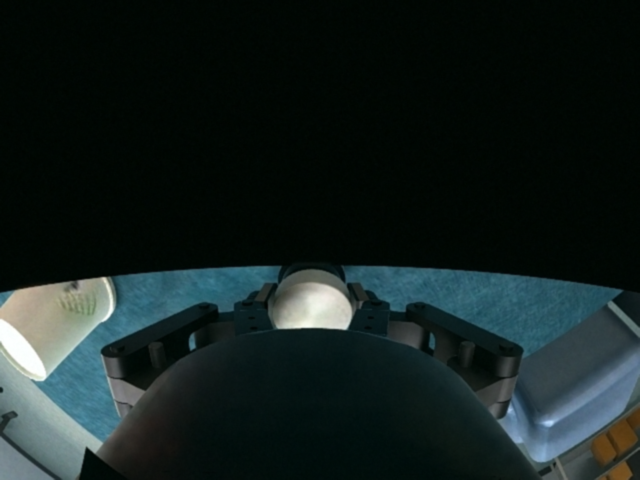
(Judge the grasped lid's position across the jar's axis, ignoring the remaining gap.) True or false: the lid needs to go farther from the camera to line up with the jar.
True
